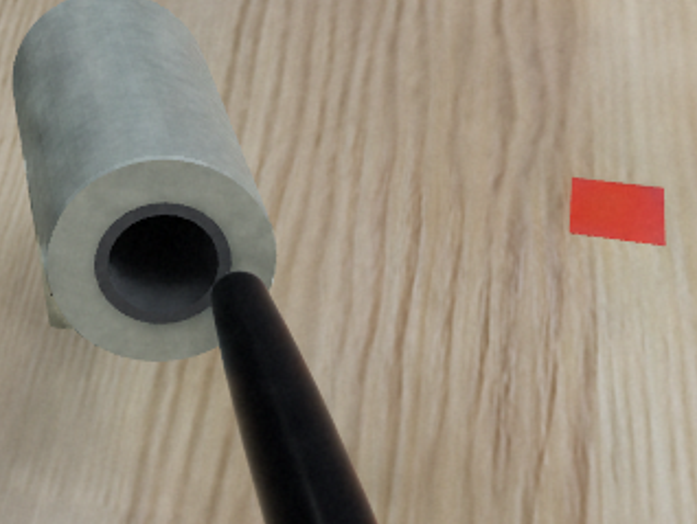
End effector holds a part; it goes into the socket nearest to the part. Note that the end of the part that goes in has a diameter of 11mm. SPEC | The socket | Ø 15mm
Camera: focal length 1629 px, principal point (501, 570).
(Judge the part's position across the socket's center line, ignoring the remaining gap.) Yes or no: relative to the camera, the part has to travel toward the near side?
No
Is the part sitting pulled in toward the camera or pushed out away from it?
Pulled in toward the camera, 2.5 mm.
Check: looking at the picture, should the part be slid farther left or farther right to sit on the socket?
Farther left
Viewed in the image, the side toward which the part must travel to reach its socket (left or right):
Left
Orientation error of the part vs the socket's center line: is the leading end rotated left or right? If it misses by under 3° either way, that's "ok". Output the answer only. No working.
ok
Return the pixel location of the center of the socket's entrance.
(163, 264)
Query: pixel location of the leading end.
(235, 287)
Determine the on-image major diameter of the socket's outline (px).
111
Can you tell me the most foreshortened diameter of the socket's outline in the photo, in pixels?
97
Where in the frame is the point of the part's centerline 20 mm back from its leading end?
(265, 372)
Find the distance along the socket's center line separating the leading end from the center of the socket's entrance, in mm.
15.0
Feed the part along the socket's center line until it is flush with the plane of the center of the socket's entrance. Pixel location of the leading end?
(216, 232)
